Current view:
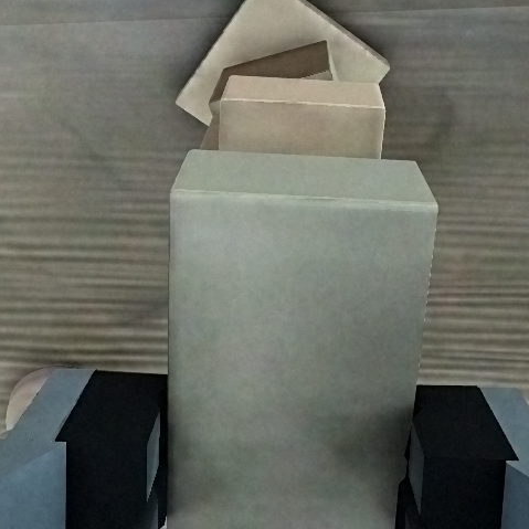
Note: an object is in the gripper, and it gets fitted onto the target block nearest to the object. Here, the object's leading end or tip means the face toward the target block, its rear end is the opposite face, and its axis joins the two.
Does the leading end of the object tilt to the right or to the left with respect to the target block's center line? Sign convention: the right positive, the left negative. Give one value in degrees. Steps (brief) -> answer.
Leading end at (288, 360)
10 mm back along its center line: (288, 412)
If it were straight, that would be at (286, 416)
The difference has a component of 1.9 px to the right
At about 8.09 px/mm, that's 1.9 / 8.09 = 0.2 mm
Its rear end leans asin(0.2 / 10) = 1° that way, so its leading end points to the left
Answer: -1

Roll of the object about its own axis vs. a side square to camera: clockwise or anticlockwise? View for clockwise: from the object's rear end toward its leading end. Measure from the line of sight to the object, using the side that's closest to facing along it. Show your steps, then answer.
Across its leading end, its midline runs from (185, 355) to (392, 366)
Square to the camera, that would run from (185, 360) to (392, 361)
So it's rolled about 3° clockwise
Answer: Clockwise

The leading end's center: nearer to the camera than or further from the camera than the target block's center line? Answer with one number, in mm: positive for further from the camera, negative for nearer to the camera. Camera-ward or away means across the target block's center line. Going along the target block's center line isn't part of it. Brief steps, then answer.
Leading end at (288, 360), target block at (292, 260)
Gap along the axis ≈ 31.7 mm
Pushed straight on, it lands at (293, 241)
Its miss has a component of 19.0 px nearer to the camera
Scale that way ≈ 4.74 px/mm
Offset = 19.0 / 4.74 = 4.0 mm
Answer: -4.0

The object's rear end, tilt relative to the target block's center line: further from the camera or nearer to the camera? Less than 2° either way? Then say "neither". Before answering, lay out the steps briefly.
If it were straight, the object would be seen about 40° from end-on
It's seen about 36° from end-on
Its rear end leans 40 - 36 = 4° nearer to the camera, so its leading end points further from the camera
Answer: Nearer
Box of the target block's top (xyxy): [211, 96, 389, 398]
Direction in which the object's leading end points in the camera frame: [0.01, -0.26, 0.96]
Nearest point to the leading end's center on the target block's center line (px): (288, 384)
